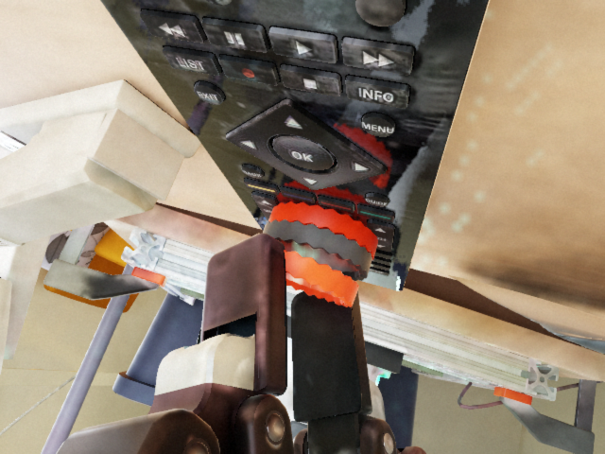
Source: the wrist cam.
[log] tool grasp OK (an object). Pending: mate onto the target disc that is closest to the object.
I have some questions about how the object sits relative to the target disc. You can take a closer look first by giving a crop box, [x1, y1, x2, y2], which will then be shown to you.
[210, 180, 410, 380]
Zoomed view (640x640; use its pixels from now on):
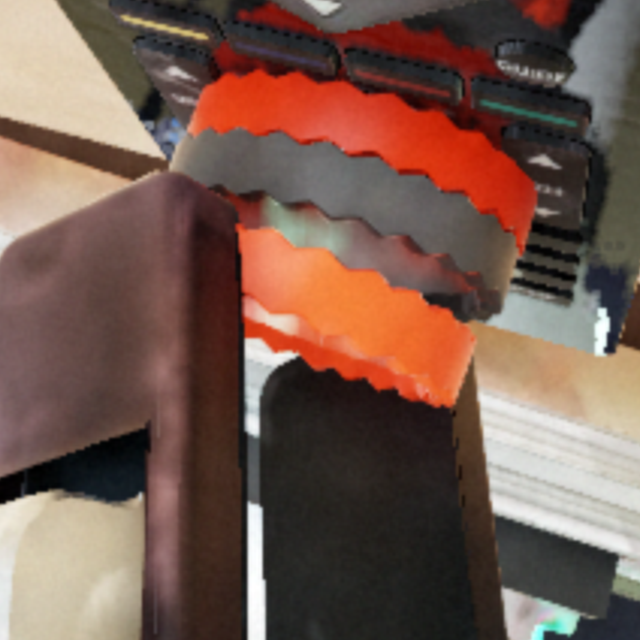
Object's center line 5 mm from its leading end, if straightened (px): (283, 322)
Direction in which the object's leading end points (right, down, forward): [0.37, -0.91, 0.21]
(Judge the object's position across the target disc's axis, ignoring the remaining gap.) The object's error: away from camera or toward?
Toward the camera.
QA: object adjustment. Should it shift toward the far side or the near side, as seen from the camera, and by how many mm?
Far side, 5.0 mm
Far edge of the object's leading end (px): (295, 291)
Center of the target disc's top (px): (326, 262)
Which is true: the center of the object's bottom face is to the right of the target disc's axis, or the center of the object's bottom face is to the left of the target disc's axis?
Left
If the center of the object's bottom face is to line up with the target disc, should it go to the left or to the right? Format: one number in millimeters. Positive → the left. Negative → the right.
-2.0
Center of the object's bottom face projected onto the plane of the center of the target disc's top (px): (308, 244)
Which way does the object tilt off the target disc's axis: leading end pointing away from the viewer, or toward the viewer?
Toward
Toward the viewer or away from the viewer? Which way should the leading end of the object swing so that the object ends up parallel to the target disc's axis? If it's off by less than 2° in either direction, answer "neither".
Away
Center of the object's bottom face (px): (300, 268)
